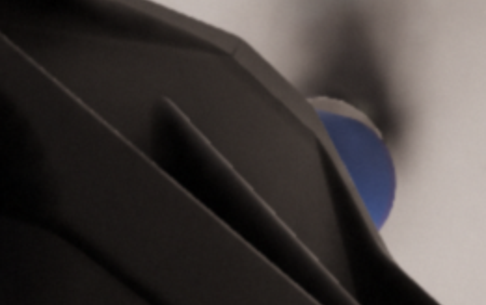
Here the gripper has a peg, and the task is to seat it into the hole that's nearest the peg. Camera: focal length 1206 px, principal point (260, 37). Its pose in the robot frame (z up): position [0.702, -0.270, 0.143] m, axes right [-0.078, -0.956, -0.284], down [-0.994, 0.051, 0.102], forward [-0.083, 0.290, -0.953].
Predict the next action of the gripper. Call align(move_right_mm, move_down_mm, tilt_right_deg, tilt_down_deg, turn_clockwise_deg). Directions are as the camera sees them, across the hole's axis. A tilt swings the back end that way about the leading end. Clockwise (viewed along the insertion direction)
align(-2.8, -0.7, 12, 15, 0)
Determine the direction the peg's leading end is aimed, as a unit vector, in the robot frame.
[-0.27, -0.18, -0.95]
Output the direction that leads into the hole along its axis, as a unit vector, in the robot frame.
[0.00, 0.00, -1.00]
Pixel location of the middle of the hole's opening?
(320, 167)
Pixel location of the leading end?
(333, 184)
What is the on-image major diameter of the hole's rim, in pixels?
141 px
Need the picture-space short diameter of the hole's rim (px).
132 px
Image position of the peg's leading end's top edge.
(341, 115)
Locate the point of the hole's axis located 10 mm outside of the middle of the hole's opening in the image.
(299, 185)
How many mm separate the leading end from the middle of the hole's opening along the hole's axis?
5.3 mm
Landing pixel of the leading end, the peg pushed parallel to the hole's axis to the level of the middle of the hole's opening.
(343, 174)
